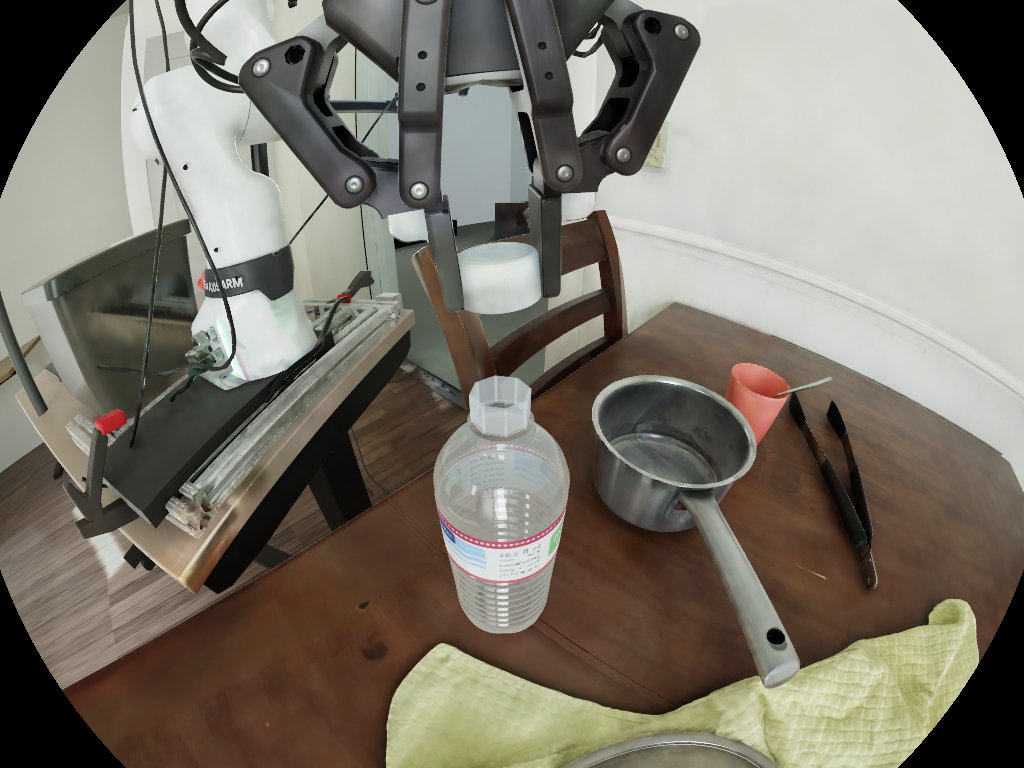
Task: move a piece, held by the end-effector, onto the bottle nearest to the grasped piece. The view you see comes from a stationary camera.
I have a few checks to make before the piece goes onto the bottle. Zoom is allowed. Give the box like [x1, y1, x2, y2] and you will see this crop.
[380, 190, 600, 410]
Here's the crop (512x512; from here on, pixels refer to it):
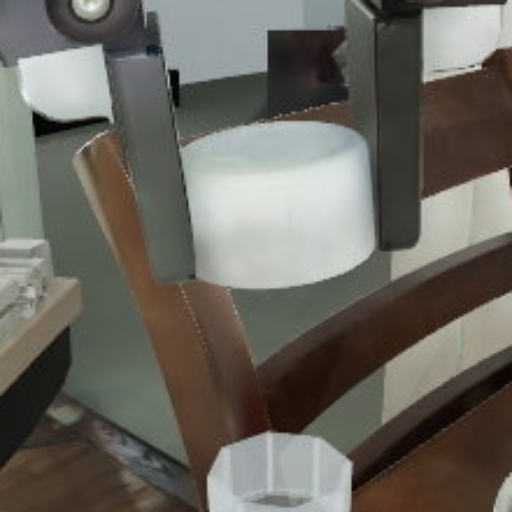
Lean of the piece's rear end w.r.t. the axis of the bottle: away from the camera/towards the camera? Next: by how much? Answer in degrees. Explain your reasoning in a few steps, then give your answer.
If it were straight, the piece would be seen about 70° from end-on
It's seen about 67° from end-on
Its rear end leans 70 - 67 = 3° towards the camera, so its leading end points away from the camera
Answer: towards, 3°
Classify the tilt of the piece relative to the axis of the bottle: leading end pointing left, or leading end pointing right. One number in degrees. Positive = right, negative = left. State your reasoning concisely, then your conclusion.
Leading end at (279, 247)
10 mm back along its center line: (272, 187)
If it were straight, that would be at (279, 186)
The difference has a component of 6.4 px left
At about 6.67 px/mm, that's 6.4 / 6.67 = 1.0 mm
Its rear end leans asin(1.0 / 10) = 6° that way, so its leading end points right
Answer: 6
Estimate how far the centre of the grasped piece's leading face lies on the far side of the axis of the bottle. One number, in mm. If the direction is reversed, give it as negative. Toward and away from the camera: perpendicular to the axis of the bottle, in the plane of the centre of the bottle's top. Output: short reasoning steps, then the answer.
Leading end at (279, 247), bottle at (281, 469)
Gap along the axis ≈ 36.7 mm
Pushed straight on, it lands at (279, 447)
Its miss has a component of 22.6 px away from the camera
Scale that way ≈ 3.23 px/mm
Offset = 22.6 / 3.23 = 7.0 mm
Answer: 7.0
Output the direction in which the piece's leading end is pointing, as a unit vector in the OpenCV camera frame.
[0.08, 0.80, 0.59]
